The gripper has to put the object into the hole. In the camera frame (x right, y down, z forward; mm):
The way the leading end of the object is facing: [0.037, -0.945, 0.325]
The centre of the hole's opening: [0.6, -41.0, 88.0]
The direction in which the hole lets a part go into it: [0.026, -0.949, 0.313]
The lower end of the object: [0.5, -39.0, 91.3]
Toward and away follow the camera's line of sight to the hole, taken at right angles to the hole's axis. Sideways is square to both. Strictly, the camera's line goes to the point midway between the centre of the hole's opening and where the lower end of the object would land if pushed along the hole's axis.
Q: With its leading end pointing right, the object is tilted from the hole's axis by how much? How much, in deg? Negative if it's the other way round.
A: 1
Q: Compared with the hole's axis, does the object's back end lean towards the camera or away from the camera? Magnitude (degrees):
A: 1° towards
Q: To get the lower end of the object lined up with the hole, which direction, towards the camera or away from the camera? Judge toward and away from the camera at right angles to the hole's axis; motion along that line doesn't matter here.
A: Towards
